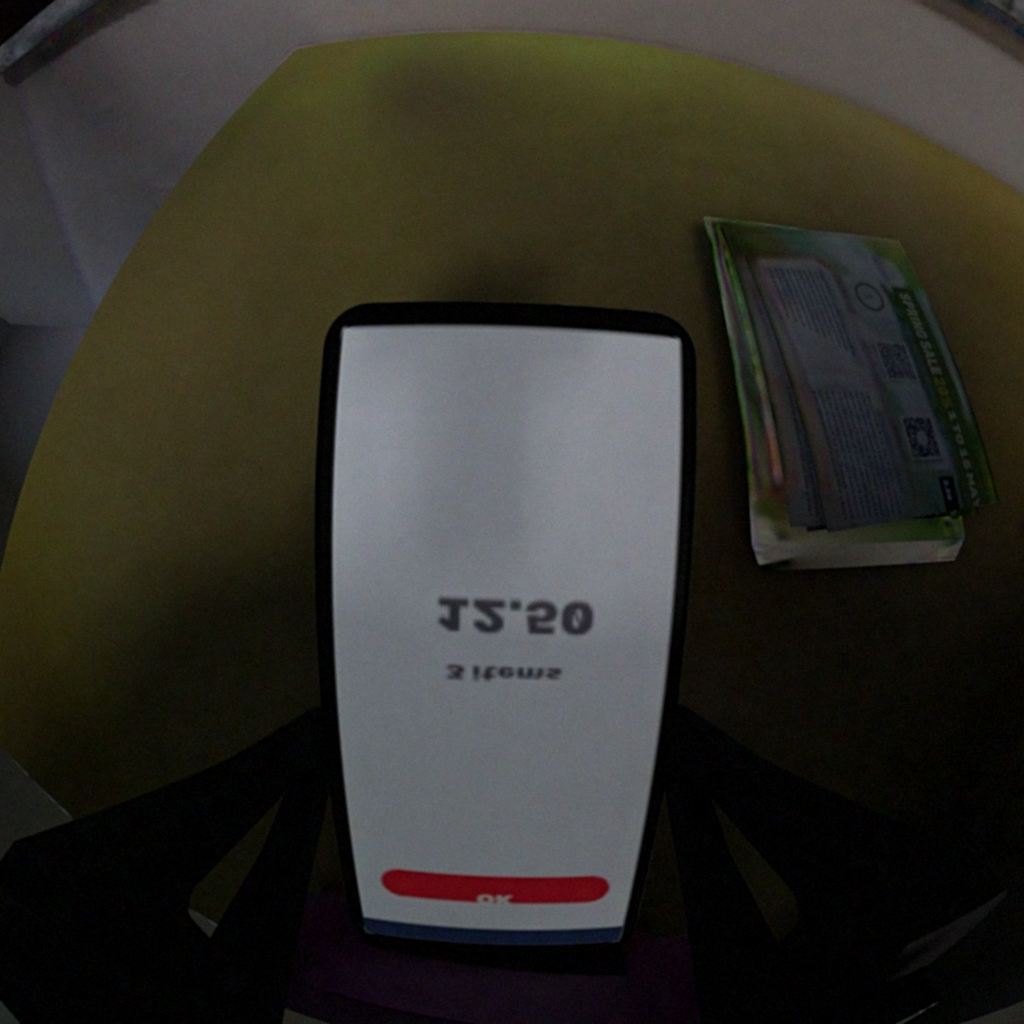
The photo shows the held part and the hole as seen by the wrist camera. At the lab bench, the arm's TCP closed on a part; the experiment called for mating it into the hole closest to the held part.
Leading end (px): [491, 946]
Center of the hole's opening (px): [492, 954]
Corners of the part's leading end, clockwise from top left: [374, 925], [610, 933], [615, 953], [368, 944]
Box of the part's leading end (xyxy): [368, 925, 615, 953]
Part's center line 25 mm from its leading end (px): [493, 887]
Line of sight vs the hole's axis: 28.1 degrees
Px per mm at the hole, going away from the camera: 2.8
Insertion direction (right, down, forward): [-0.04, 0.97, 0.22]
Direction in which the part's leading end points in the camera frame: [-0.03, 1.00, 0.04]
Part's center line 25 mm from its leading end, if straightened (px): [492, 900]
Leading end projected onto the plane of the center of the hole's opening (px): [491, 953]
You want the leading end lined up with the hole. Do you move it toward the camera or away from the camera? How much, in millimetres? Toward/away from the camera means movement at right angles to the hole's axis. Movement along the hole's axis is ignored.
0 mm
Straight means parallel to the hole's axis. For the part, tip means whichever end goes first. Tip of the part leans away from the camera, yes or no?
No
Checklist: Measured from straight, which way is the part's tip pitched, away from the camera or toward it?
The tip is pitched 10.3° toward the camera.
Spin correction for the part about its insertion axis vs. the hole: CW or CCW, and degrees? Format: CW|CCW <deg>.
CW 6.2
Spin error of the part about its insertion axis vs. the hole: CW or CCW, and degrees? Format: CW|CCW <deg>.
CCW 6.2
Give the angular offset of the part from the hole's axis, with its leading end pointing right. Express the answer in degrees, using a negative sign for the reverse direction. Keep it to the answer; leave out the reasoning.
0.0
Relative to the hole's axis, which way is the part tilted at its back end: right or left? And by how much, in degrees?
0.0 degrees
